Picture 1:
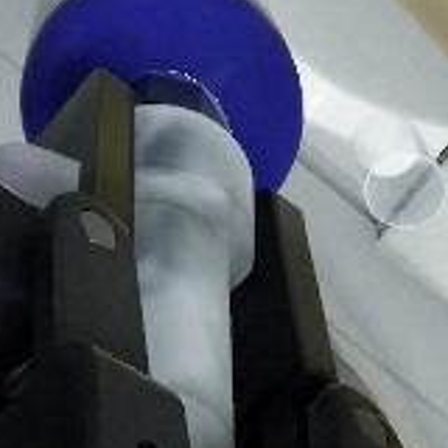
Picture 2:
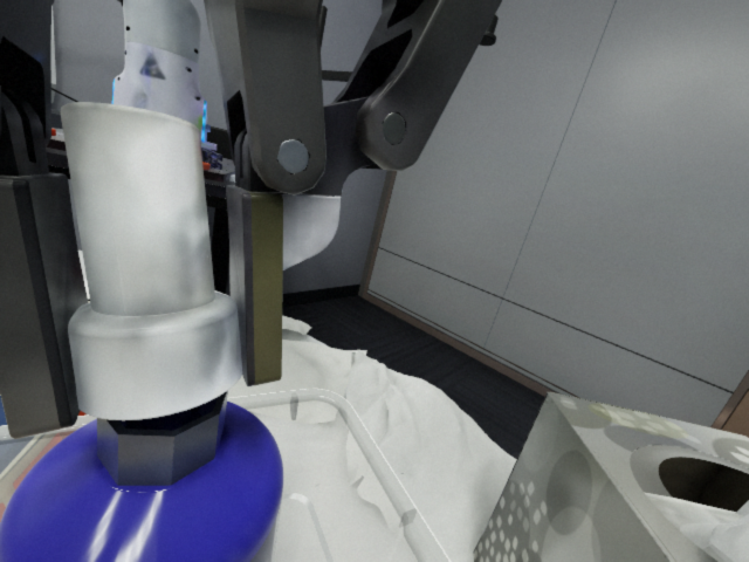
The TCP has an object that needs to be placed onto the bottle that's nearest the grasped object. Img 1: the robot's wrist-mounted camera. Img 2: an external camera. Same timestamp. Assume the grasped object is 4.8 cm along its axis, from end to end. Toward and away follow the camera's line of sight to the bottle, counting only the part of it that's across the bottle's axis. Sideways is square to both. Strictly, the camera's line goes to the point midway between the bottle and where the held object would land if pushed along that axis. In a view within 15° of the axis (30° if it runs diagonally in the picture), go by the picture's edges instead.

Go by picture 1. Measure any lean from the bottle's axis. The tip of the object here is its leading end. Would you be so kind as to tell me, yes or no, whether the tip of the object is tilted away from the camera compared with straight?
No
